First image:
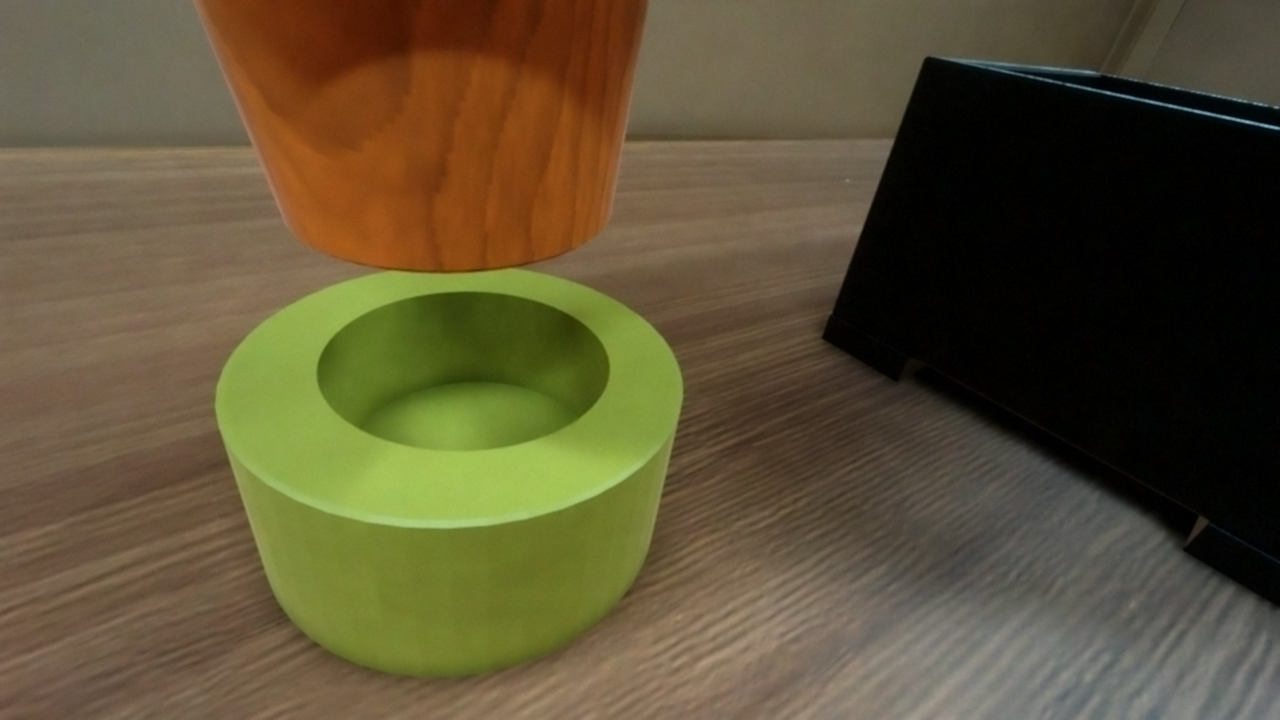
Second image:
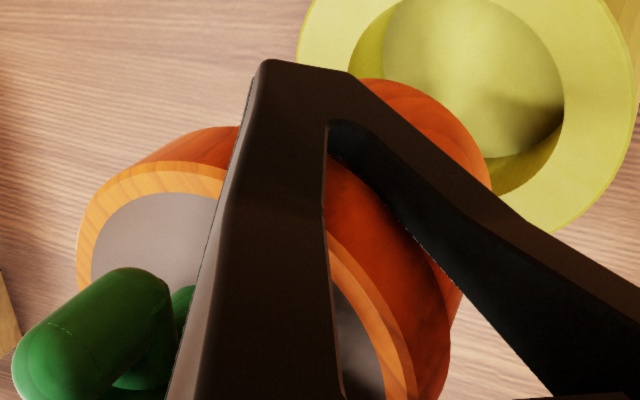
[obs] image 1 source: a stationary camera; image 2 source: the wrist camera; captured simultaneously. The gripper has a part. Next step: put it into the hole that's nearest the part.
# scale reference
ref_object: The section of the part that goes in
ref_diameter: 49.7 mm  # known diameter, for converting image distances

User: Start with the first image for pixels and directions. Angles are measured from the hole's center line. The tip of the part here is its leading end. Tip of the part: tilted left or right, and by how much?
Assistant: Right by 4°
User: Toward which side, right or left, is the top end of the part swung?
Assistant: left
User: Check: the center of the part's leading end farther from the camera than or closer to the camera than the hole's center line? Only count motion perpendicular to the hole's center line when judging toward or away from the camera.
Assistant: Closer
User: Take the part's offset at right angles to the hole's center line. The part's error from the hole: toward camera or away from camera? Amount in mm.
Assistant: Toward camera, 6.4 mm.
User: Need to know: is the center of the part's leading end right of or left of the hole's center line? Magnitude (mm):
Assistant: 1.7 mm left
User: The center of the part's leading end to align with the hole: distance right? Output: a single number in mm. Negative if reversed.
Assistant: 1.7
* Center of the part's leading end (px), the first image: (458, 209)
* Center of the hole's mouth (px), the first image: (472, 356)
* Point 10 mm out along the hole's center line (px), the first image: (471, 308)
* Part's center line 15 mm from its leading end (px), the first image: (448, 99)
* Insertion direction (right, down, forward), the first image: [-0.14, 0.83, 0.54]
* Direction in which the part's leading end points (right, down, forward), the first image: [-0.08, 0.83, 0.56]
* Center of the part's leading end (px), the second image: (385, 182)
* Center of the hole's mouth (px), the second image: (448, 103)
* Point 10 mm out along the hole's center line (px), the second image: (435, 121)
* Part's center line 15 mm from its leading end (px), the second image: (352, 217)
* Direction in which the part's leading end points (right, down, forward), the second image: [0.47, -0.44, 0.76]
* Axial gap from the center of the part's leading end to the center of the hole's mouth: 30.0 mm
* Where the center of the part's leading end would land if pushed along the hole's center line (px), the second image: (431, 123)
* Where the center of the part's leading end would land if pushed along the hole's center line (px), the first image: (463, 377)
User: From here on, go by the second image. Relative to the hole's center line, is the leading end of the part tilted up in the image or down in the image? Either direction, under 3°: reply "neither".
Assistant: neither
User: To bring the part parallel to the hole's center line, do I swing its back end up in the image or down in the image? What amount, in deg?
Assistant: 1° down
